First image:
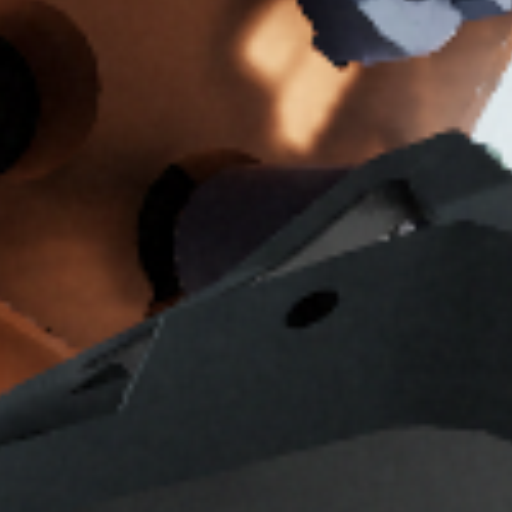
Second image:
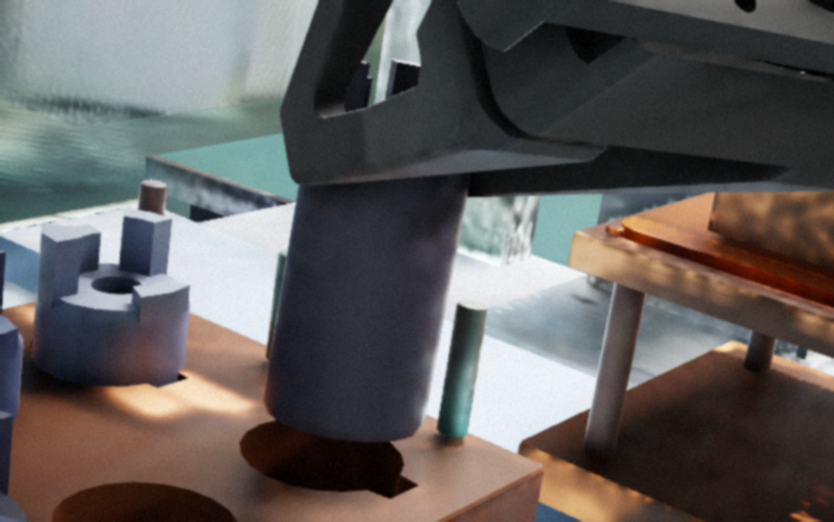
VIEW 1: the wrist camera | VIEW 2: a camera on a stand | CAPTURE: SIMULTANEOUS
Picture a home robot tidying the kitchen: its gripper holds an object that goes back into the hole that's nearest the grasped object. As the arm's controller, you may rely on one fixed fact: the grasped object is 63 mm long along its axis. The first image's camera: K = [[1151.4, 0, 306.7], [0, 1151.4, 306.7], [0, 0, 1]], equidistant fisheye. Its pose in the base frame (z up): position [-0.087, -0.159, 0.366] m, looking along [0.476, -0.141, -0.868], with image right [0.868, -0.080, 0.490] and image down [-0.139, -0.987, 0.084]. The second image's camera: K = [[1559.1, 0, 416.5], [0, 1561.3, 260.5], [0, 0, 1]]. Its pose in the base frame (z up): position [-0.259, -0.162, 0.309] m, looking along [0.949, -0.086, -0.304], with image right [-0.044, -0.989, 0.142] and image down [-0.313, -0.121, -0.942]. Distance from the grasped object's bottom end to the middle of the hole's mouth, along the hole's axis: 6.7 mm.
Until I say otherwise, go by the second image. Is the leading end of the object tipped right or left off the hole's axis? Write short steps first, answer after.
Leading end at (340,416)
50 mm back along its center line: (390,139)
If it were straight, that would be at (378,143)
The difference has a component of 10.9 px right
At about 5.91 px/mm, that's 10.9 / 5.91 = 1.8 mm
Its tail end leans asin(1.8 / 50) = 2° that way, so its leading end points left
Answer: Left

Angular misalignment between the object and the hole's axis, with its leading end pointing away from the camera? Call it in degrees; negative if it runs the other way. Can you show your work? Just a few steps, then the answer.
If it were straight, the object would be seen about 66° from end-on
It's seen about 73° from end-on
Its tail end leans 73 - 66 = 7° away from the camera, so its leading end points toward the camera
Answer: -7

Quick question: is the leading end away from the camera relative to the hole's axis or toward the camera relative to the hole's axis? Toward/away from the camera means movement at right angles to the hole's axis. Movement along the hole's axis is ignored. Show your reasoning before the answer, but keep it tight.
The second image: leading end at (340,416), hole at (332,456)
The first image: leading end at (246,251), hole at (214,247)
Let g be the gap along the axis, d the offset away from the second image's camera, and s the offset to the right in the second image
s ≈ 0.5 mm
In the second image it looks 7.3 mm out along the axis: 0.9 g + 0.43 d = 7.3
In the first image it looks 5.3 mm out along the axis: 0.42 g + 0.9 d + 0.13 s = 5.3
Solving: g = 6.9 mm, d = 2.6 mm
Answer: Away
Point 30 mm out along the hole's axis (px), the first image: (301,255)
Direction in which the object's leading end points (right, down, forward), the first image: [-0.59, -0.11, 0.80]
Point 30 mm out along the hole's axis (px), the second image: (354,298)
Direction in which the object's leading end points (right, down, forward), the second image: [-0.18, 0.97, 0.18]
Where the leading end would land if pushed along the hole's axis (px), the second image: (335,450)
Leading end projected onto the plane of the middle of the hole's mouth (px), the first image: (228,249)
